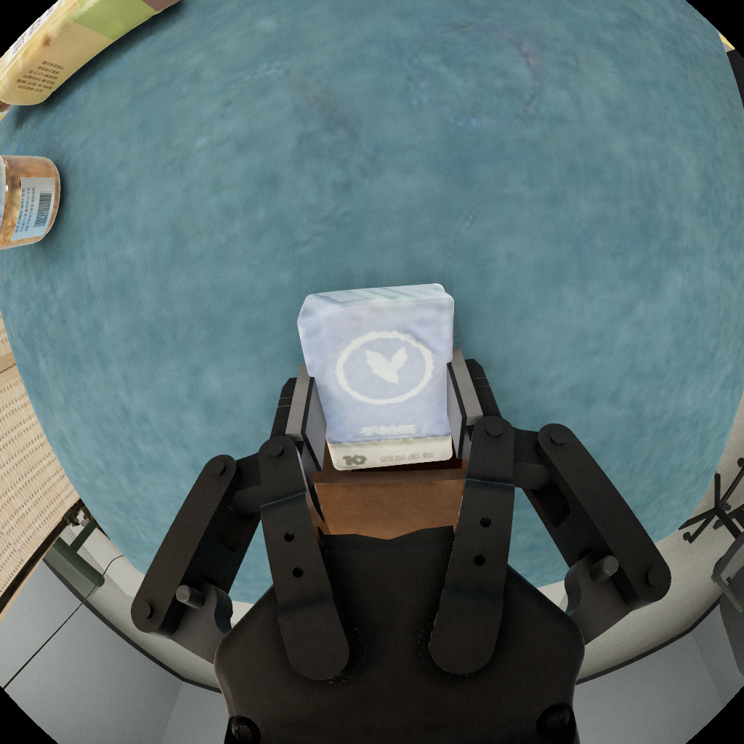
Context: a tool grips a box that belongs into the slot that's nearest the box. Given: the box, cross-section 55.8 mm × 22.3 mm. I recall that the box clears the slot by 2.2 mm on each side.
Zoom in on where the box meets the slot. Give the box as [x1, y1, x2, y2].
[260, 220, 540, 500]
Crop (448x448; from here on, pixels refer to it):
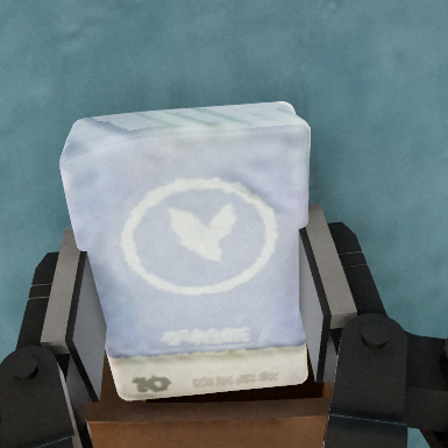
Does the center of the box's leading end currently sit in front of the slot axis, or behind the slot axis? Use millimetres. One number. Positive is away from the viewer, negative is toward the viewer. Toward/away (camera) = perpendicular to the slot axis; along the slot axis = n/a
-3.4
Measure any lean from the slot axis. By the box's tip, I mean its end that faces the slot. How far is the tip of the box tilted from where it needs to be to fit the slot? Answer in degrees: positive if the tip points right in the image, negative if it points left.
+3°
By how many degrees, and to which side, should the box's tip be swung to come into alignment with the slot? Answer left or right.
3 degrees, left
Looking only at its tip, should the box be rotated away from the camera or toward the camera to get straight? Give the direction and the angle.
Toward the camera, 9°
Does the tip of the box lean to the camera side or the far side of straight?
It leans to the far side, by 9°.
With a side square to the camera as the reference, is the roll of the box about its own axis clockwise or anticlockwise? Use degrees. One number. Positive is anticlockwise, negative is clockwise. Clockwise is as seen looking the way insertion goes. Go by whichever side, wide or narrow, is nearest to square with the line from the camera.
-2
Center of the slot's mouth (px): [235, 373]
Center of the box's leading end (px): [209, 371]
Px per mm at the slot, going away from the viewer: 2.0
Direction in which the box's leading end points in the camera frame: [0.12, 0.85, 0.51]
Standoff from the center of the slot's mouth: 3.9 mm
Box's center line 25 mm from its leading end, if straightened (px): [206, 295]
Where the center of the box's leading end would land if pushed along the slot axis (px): [209, 381]
